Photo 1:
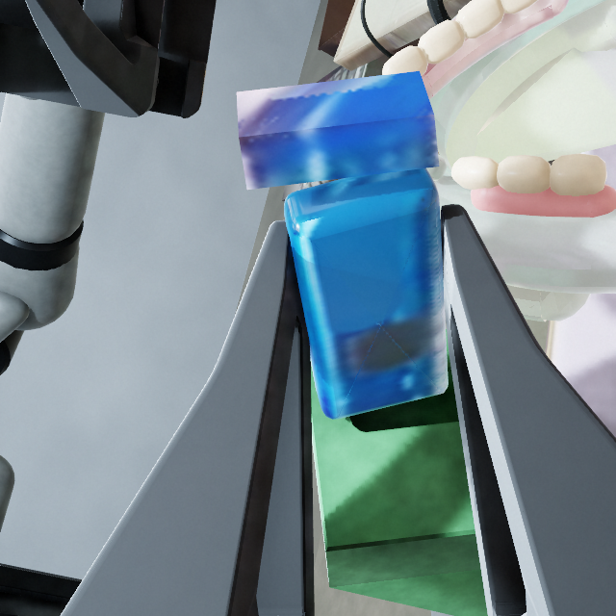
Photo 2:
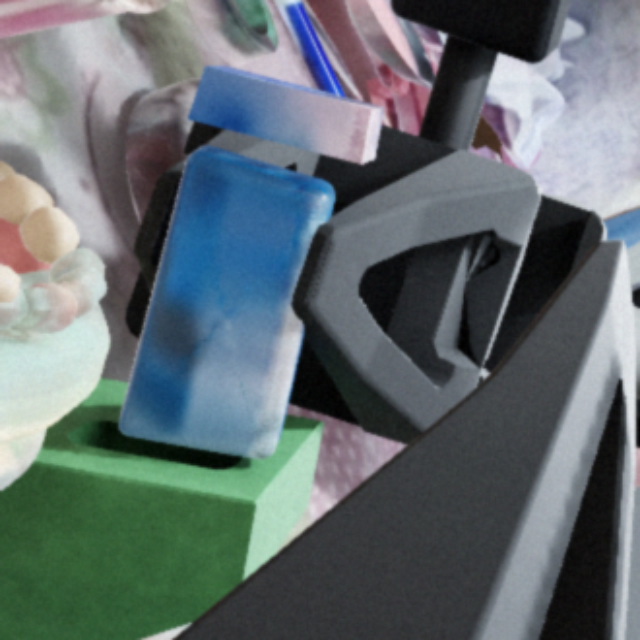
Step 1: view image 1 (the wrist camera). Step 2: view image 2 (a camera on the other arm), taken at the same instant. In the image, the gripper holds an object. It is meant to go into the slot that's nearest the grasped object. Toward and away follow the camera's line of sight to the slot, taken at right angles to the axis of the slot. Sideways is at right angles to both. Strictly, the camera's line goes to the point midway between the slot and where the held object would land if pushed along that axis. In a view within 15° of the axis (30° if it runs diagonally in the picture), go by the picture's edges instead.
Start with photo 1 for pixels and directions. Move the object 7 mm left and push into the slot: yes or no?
No. That move goes the wrong way. Turn the object 7° clockwise, as seen from its tail end. Move the object 7 mm right. Then guide it straight in.
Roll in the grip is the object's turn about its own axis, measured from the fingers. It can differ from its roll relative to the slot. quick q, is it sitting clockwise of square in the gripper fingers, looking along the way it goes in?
no
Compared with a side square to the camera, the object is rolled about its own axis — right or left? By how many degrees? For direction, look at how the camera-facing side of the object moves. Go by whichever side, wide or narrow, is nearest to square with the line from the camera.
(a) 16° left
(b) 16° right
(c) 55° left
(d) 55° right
b
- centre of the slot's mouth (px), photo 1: (415, 397)
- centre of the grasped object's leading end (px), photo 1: (381, 391)
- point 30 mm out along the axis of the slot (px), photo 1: (425, 302)
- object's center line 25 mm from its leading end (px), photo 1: (380, 311)
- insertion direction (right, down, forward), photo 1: [0.06, 0.63, 0.77]
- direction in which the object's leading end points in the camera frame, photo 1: [0.08, 0.64, 0.76]
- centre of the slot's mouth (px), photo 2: (159, 444)
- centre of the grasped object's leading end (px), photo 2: (198, 444)
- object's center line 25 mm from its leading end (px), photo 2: (224, 309)
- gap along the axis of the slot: 2 mm
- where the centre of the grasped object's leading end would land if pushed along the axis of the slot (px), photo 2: (197, 454)
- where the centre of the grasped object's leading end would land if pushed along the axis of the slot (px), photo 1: (380, 396)
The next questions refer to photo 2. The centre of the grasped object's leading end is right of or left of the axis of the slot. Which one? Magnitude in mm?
6 mm right
